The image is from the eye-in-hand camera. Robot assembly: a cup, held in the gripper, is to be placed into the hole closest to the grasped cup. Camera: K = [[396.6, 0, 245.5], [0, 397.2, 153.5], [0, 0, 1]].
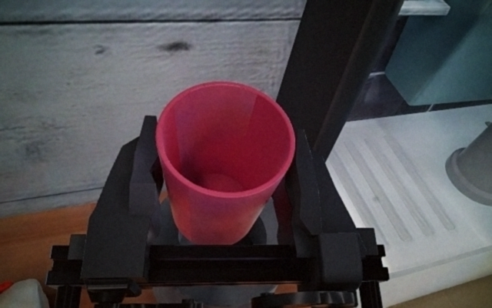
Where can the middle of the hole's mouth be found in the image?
(223, 233)
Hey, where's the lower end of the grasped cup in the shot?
(214, 208)
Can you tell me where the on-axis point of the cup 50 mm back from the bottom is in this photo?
(225, 142)
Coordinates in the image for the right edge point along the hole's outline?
(266, 243)
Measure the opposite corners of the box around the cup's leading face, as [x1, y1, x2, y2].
[172, 172, 254, 249]
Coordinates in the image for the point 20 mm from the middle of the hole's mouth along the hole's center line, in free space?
(229, 210)
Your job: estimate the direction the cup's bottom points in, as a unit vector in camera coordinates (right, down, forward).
[-0.14, 0.52, 0.84]
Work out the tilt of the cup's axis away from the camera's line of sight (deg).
24°
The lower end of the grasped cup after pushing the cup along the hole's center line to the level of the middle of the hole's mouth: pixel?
(208, 237)
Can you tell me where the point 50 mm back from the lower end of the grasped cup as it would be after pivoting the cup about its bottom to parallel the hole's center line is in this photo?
(231, 125)
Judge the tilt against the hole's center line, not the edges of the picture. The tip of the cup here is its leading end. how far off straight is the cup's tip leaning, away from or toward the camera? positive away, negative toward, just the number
+8°
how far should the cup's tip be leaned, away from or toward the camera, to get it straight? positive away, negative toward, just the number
-8°
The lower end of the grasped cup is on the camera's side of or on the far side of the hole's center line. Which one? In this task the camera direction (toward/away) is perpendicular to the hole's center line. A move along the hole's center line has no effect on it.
camera's side
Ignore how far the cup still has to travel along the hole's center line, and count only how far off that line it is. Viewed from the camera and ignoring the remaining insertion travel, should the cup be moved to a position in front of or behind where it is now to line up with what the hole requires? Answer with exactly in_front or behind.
behind
